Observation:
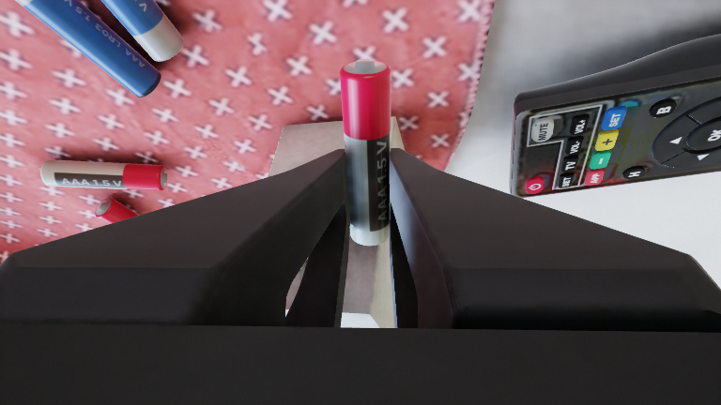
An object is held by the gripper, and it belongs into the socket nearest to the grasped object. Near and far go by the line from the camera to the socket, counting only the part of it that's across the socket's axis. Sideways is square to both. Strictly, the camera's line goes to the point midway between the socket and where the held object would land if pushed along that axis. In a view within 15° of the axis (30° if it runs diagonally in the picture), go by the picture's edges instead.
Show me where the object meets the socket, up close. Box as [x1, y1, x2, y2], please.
[250, 100, 490, 340]
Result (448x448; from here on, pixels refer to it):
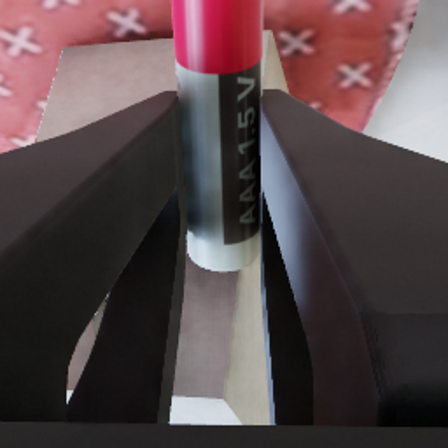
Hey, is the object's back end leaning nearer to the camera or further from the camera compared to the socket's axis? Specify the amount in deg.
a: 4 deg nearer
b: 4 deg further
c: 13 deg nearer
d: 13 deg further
d
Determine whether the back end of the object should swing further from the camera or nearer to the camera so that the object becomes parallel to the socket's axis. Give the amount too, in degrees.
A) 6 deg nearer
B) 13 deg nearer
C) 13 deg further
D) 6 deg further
B
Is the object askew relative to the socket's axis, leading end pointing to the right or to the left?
left
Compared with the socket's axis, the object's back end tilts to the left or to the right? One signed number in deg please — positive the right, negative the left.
21
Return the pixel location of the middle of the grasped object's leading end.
(224, 250)
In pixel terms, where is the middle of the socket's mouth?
(128, 320)
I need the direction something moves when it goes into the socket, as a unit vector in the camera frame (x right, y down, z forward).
[0.26, 0.53, 0.81]
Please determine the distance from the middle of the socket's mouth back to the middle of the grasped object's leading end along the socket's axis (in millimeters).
9
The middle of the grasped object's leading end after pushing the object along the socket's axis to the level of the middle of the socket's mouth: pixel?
(238, 278)
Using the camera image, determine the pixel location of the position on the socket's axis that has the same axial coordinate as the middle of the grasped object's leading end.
(108, 295)
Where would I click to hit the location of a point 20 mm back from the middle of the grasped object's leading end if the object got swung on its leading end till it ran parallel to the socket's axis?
(184, 170)
